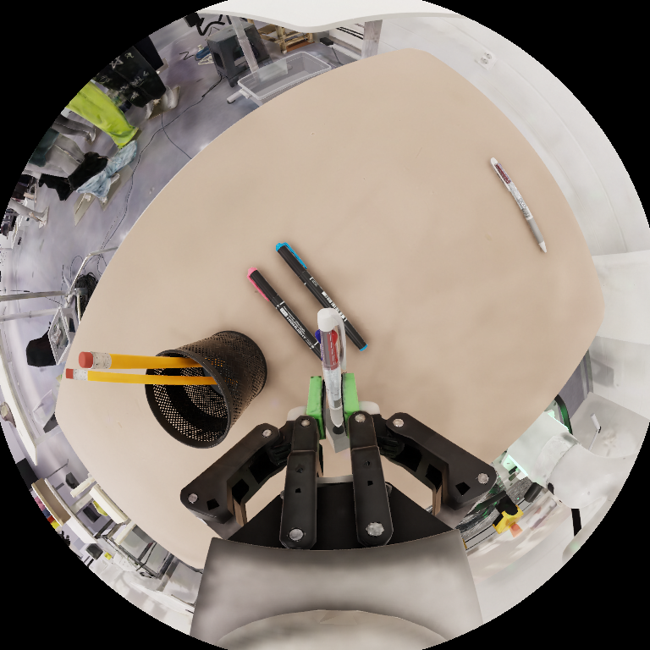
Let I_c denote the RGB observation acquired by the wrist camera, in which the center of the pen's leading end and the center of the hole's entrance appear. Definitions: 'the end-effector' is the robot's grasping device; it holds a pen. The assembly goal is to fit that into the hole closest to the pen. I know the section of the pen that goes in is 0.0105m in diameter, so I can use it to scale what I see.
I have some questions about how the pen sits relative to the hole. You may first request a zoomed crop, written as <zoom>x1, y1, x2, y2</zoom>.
<zoom>290, 350, 390, 450</zoom>
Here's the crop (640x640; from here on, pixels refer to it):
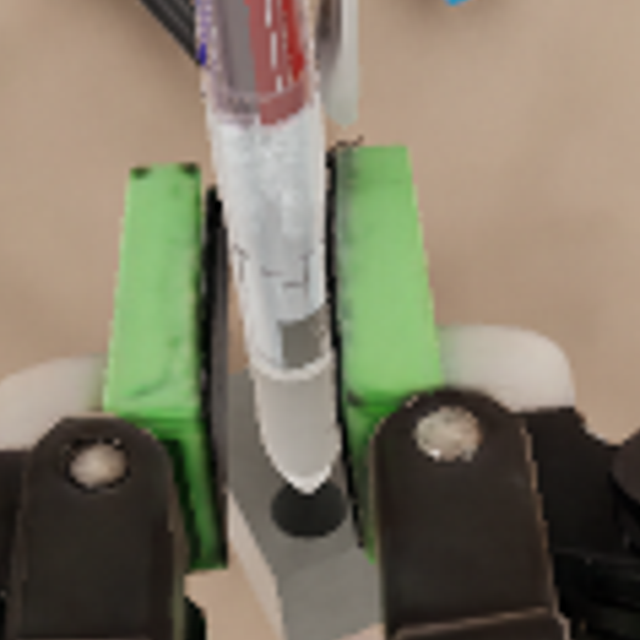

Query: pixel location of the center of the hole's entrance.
[308, 507]

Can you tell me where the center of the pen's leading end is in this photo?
[308, 482]

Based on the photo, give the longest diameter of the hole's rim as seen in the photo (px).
78

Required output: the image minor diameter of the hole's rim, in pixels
62

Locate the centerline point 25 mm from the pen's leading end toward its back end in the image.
[300, 420]

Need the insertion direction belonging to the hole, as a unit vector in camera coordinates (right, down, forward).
[0.12, 0.86, 0.50]

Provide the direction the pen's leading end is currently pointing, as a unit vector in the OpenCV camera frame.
[0.09, 0.70, 0.71]

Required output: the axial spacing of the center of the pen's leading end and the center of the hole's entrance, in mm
2

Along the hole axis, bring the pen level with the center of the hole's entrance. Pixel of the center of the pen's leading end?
[309, 490]

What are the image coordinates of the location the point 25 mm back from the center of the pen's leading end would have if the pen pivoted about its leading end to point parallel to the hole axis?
[293, 378]

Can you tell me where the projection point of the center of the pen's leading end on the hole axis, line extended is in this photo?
[307, 499]

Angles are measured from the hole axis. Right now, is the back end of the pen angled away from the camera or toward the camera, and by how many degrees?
Toward the camera, 15 degrees

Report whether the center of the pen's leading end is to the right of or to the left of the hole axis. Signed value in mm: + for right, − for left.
0

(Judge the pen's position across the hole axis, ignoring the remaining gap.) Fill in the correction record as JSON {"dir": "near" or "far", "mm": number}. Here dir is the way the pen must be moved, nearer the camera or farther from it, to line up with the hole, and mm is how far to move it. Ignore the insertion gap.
{"dir": "near", "mm": 3}
